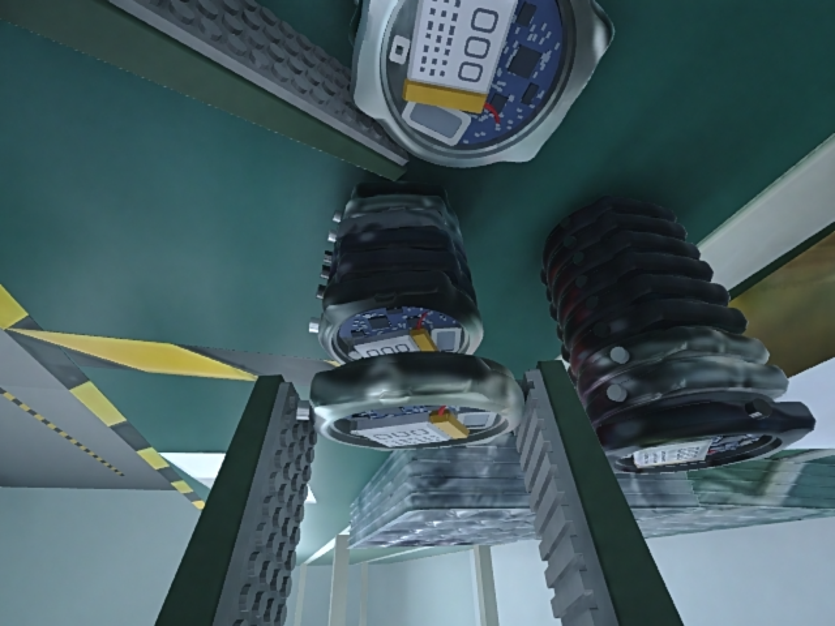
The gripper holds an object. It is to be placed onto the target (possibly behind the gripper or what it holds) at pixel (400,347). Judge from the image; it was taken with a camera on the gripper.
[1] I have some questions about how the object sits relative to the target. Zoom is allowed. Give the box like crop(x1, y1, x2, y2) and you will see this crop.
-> crop(220, 150, 580, 510)
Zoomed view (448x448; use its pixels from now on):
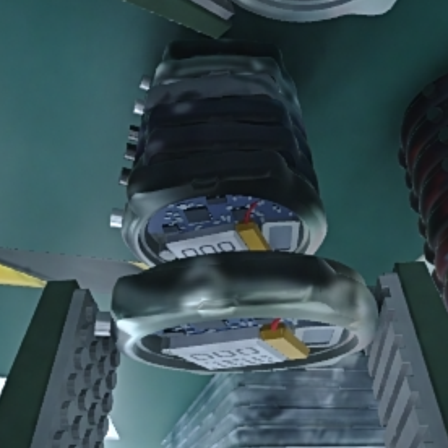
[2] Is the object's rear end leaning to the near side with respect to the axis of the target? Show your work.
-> If it were straight, the object would be seen about 67° from end-on
It's seen about 71° from end-on
Its rear end leans 71 - 67 = 4° to the far side, so its leading end points to the near side
=> No
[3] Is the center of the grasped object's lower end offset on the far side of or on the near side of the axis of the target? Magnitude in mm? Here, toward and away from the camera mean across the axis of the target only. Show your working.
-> Leading end at (243, 295), target at (224, 245)
Gap along the axis ≈ 17.5 mm
Pushed straight on, it lands at (241, 213)
Its miss has a component of 30.9 px to the near side
Scale that way ≈ 2.46 px/mm
Offset = 30.9 / 2.46 = 12.6 mm
=> 12.6 mm to the near side
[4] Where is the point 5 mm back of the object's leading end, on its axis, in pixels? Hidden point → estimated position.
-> (244, 323)
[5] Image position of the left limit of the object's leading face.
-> (123, 299)
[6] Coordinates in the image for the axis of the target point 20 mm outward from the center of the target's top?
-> (224, 333)
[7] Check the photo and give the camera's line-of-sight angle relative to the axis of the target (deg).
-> 61
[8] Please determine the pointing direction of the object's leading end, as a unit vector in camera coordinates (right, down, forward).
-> [-0.04, -0.87, 0.50]
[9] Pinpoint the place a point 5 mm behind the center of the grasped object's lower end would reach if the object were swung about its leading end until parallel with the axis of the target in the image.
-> (244, 322)
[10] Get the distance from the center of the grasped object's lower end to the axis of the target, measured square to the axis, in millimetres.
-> 13.1
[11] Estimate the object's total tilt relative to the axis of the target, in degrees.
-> 5
